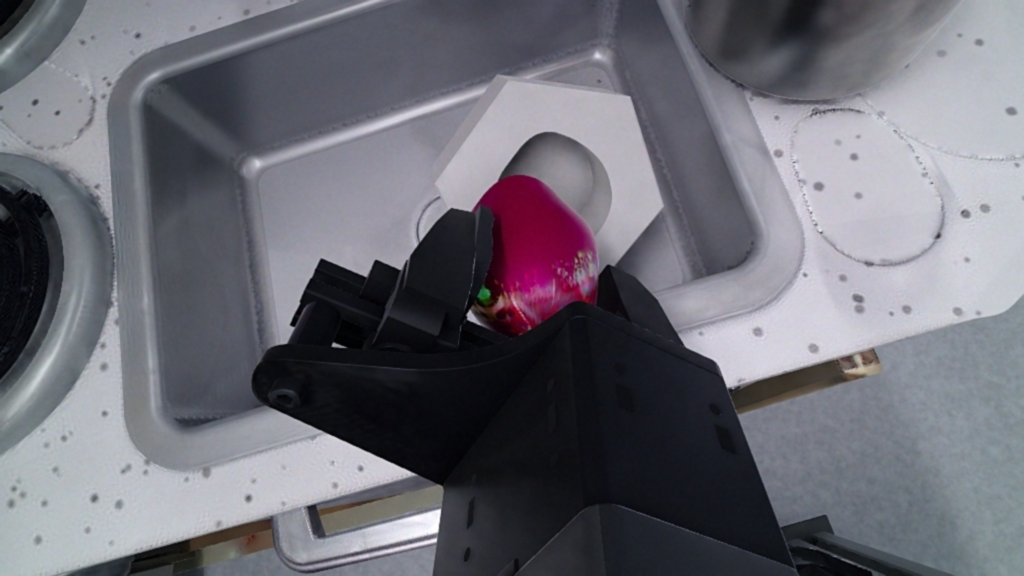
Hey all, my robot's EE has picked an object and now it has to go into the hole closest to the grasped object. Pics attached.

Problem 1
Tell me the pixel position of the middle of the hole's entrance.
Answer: (553, 196)
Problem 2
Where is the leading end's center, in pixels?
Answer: (526, 243)
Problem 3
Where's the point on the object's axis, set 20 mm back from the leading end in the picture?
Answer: (527, 279)
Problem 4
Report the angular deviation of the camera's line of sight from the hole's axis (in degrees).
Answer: 19
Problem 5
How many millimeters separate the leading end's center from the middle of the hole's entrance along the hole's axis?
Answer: 38 mm
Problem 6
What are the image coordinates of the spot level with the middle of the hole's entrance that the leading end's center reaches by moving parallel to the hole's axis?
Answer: (509, 208)
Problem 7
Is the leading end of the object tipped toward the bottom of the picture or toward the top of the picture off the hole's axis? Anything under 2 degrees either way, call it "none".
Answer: up
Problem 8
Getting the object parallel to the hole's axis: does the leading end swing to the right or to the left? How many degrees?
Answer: 8 degrees left
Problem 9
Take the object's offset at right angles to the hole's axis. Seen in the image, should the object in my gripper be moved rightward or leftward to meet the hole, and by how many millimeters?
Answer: Rightward, 16 mm
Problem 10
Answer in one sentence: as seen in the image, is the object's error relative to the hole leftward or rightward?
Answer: Its error is leftward.
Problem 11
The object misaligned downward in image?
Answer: Yes
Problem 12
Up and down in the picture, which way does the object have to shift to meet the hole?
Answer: Up
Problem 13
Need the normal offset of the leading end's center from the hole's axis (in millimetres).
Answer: 16
